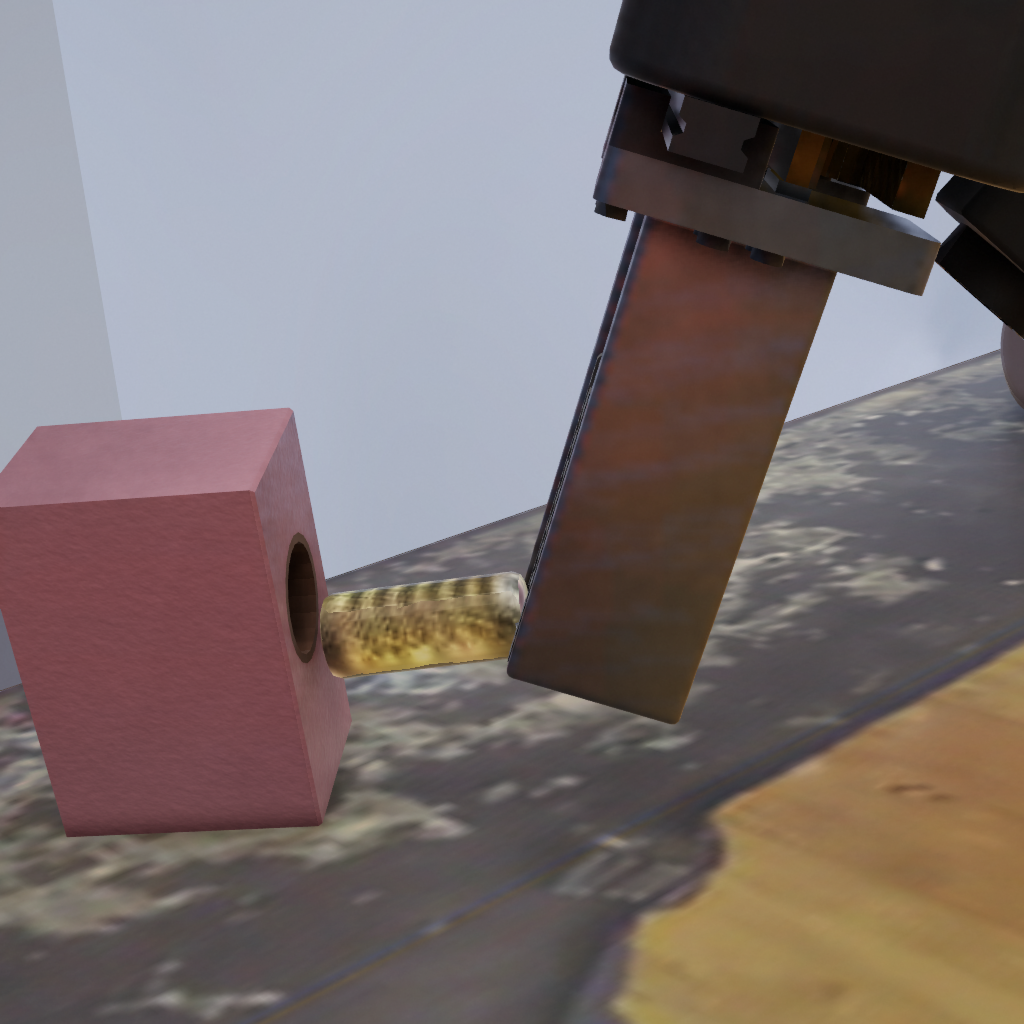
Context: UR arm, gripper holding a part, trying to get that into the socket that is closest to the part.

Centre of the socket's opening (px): (302, 597)
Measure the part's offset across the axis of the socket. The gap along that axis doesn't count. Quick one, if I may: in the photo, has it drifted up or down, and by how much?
Down, 5.9 mm
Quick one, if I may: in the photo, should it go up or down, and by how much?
Up, 5.9 mm
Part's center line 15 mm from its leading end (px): (428, 625)
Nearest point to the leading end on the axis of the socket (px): (321, 596)
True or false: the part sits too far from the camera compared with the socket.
True
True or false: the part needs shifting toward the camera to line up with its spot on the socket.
True
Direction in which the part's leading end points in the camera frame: [-0.98, 0.13, 0.12]
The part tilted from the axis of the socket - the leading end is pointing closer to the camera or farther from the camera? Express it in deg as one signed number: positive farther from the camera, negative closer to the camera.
0
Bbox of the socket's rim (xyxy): [288, 541, 316, 653]
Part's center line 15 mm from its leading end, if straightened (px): (429, 631)
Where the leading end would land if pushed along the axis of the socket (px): (309, 638)
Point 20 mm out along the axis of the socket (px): (439, 589)
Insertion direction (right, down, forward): [-0.99, 0.07, 0.12]
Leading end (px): (327, 637)
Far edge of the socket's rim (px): (316, 597)
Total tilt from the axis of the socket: 4°
